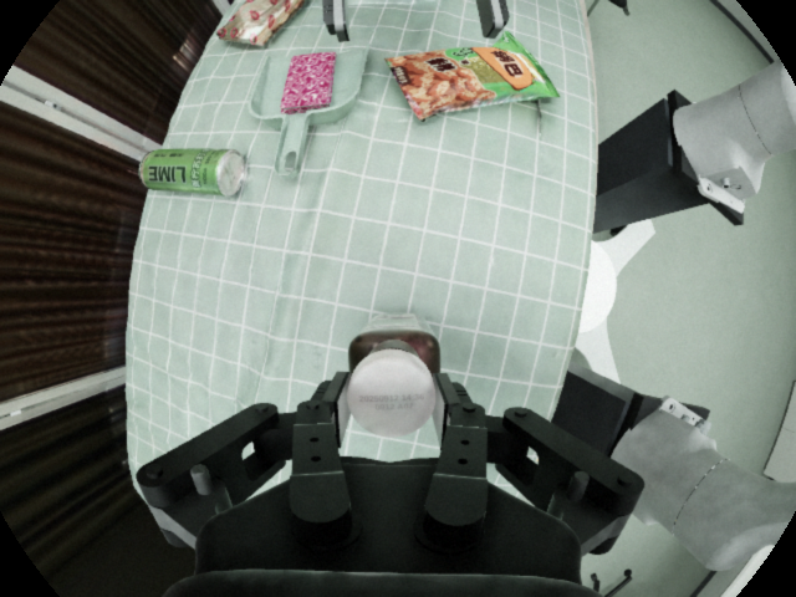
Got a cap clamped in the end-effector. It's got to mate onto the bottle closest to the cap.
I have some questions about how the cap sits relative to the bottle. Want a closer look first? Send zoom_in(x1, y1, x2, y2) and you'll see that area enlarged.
zoom_in(330, 350, 470, 490)
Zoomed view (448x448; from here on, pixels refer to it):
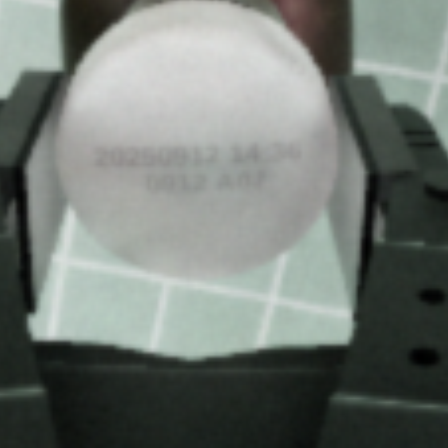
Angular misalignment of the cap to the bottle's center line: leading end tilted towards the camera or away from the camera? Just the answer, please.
Towards
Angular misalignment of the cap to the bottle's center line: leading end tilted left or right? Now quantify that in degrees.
2 degrees left
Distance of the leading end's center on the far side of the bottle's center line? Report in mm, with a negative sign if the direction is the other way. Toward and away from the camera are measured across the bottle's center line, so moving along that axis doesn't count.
0.3
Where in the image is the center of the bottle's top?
(199, 89)
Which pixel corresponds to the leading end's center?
(197, 123)
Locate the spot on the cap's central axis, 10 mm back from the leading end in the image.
(197, 149)
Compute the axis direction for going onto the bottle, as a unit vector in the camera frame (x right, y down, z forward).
[0.02, -0.04, 1.00]
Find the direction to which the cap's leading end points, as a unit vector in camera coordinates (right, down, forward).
[-0.01, -0.11, 0.99]
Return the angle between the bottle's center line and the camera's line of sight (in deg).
17
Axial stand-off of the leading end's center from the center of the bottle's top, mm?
17.4 mm
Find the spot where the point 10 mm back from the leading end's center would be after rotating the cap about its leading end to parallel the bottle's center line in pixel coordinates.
(195, 145)
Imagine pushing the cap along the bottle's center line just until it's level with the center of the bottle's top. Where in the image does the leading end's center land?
(201, 91)
